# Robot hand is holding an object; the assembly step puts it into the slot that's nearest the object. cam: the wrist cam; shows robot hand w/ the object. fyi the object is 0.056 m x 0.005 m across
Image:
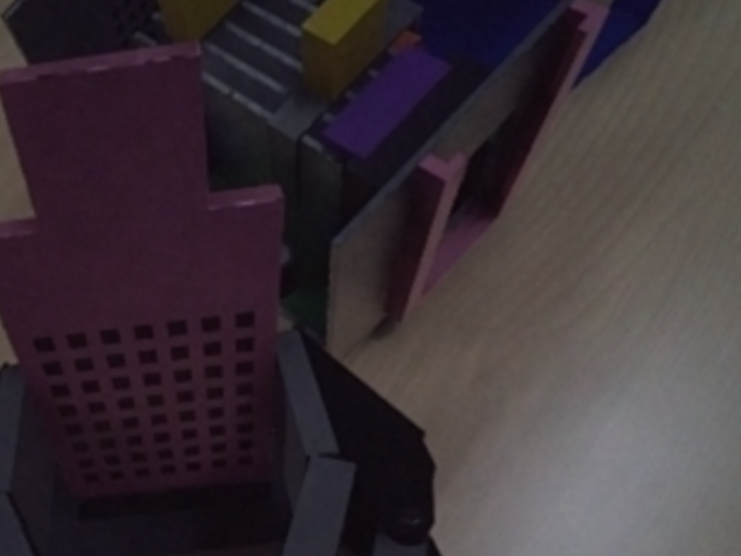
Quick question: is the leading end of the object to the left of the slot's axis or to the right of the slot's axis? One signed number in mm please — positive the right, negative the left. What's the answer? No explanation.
0.0

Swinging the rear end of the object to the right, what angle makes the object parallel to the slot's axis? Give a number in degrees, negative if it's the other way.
0

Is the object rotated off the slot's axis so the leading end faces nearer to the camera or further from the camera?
further

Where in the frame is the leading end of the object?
x=171, y=484

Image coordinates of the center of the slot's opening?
x=174, y=501

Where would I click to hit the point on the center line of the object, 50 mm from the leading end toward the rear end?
x=149, y=359

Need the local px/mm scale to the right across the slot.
3.4

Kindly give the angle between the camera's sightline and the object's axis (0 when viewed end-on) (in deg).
35°

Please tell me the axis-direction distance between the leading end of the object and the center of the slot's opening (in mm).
8.4 mm

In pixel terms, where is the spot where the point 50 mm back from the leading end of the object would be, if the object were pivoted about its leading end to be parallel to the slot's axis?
x=147, y=347

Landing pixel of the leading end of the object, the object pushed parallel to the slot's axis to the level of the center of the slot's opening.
x=174, y=502

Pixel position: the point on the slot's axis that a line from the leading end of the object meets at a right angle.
x=170, y=483
